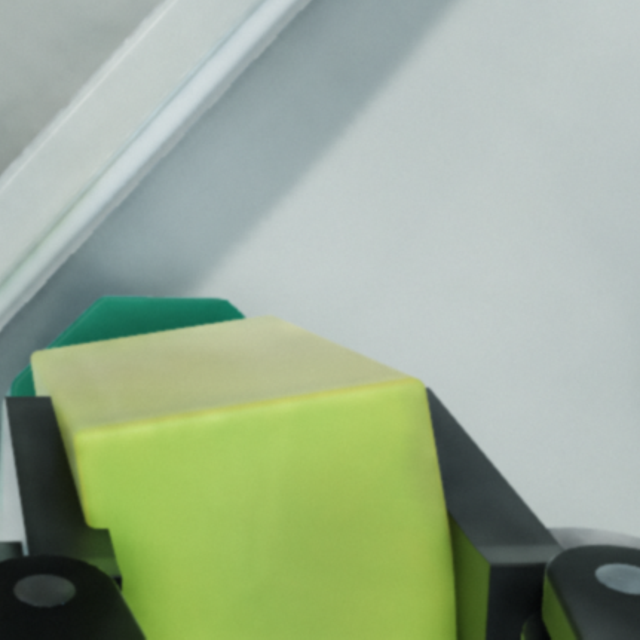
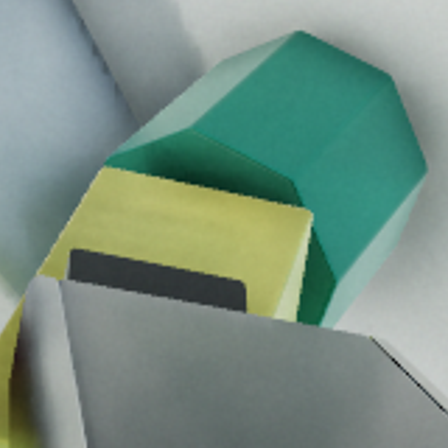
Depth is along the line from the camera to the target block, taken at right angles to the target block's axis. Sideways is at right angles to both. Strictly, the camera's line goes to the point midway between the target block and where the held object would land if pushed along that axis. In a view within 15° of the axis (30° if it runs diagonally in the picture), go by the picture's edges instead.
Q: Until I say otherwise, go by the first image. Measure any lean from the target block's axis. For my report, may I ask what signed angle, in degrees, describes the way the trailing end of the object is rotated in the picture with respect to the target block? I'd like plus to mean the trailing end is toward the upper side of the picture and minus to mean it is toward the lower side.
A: -11°
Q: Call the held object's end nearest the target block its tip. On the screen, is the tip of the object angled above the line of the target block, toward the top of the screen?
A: Yes
